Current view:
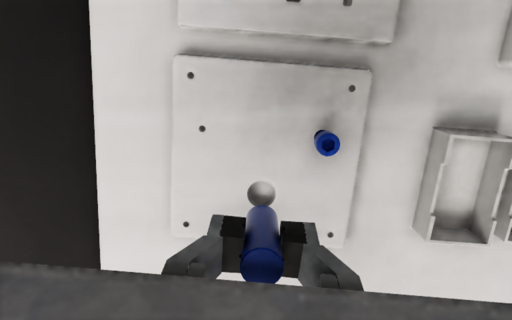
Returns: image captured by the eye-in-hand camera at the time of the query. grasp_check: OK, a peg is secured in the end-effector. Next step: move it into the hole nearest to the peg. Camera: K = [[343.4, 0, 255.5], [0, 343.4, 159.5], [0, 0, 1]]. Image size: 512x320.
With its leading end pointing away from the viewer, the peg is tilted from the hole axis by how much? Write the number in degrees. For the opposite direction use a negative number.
4
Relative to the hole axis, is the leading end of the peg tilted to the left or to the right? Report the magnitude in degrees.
1 degree right
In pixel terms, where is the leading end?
(261, 219)
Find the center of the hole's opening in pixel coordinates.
(261, 194)
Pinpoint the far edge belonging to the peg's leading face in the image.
(262, 234)
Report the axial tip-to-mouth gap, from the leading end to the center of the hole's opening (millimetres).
36
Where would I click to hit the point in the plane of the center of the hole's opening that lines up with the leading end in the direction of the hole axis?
(261, 194)
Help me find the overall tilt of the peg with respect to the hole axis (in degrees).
4
